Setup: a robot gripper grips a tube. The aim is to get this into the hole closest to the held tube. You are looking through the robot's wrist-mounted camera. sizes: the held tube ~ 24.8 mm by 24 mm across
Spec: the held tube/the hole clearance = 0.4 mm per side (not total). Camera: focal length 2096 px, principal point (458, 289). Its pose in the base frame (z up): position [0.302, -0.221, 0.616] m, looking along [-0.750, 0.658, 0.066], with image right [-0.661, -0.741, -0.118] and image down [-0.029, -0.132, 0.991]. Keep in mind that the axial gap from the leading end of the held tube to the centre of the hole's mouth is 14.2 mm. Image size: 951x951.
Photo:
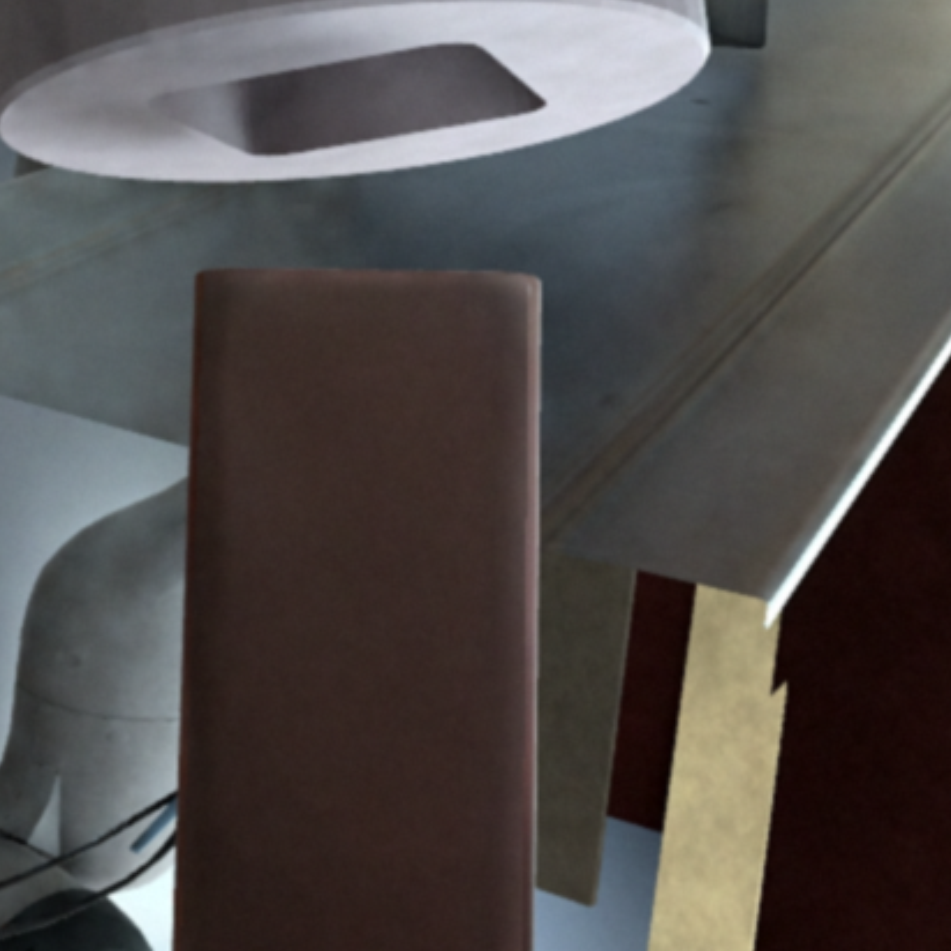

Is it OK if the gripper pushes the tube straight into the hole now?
Not yet. Tilt the tube's rear end 7° right, pivoting on its leading end. Twist it 15° counterclockwise, as seen from its rear end. Shift the tube 2 mm towards the camera. Then slide it straight in.
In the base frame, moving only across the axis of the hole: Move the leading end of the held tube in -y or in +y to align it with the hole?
-y
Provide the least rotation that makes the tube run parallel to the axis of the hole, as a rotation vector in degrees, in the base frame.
[5, -5, -2]
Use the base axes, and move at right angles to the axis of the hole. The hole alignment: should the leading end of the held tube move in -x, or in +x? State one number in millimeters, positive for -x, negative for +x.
-1
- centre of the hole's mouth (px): (355, 104)
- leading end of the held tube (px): (373, 296)
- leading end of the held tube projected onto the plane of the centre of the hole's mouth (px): (353, 109)
